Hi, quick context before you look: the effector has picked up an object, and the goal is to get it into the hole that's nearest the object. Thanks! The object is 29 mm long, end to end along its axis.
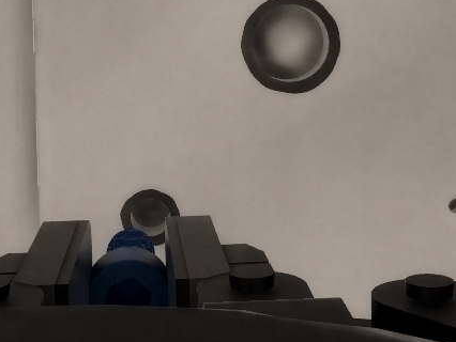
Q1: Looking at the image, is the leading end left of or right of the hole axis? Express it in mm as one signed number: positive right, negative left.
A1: -3.0

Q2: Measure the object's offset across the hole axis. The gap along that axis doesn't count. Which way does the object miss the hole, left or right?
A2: left

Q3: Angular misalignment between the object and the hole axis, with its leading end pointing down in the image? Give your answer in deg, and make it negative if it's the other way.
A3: -1

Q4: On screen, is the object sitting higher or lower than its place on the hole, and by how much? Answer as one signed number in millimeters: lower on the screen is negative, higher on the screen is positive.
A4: +5.1 mm

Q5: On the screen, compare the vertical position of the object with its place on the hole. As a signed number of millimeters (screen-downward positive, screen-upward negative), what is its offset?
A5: -5.1 mm

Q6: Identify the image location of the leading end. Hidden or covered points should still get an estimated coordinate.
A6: (131, 252)

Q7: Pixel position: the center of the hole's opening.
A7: (150, 217)

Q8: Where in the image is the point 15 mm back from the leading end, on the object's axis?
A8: (130, 276)

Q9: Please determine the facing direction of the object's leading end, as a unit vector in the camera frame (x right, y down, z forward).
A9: [-0.08, -0.07, 0.99]

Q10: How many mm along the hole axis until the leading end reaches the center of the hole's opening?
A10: Can't tell exactly from nearly end-on: probably 44 to 67 mm. A side view would help.

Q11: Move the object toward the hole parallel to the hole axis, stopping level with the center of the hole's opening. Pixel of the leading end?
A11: (136, 194)

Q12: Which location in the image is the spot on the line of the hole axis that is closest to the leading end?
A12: (149, 281)
